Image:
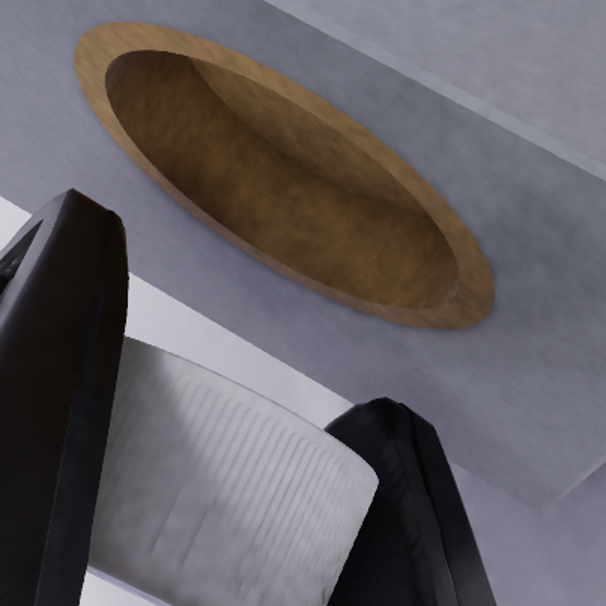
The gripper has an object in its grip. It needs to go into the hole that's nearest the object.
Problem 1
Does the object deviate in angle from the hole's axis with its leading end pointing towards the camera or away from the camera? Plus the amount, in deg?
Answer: towards, 1°
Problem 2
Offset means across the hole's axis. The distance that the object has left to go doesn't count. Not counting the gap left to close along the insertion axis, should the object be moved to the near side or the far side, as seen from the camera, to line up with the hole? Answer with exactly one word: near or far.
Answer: near
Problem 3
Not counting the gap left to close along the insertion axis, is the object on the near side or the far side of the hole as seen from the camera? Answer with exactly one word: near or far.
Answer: far
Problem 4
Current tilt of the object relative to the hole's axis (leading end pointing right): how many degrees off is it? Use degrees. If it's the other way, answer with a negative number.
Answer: -7
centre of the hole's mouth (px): (276, 189)
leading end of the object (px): (212, 407)
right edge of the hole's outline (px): (449, 301)
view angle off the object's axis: 81°
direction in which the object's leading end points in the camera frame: [0.41, -0.86, 0.32]
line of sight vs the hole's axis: 70°
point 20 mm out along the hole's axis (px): (140, 394)
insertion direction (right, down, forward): [0.51, -0.79, 0.33]
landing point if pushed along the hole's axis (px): (312, 251)
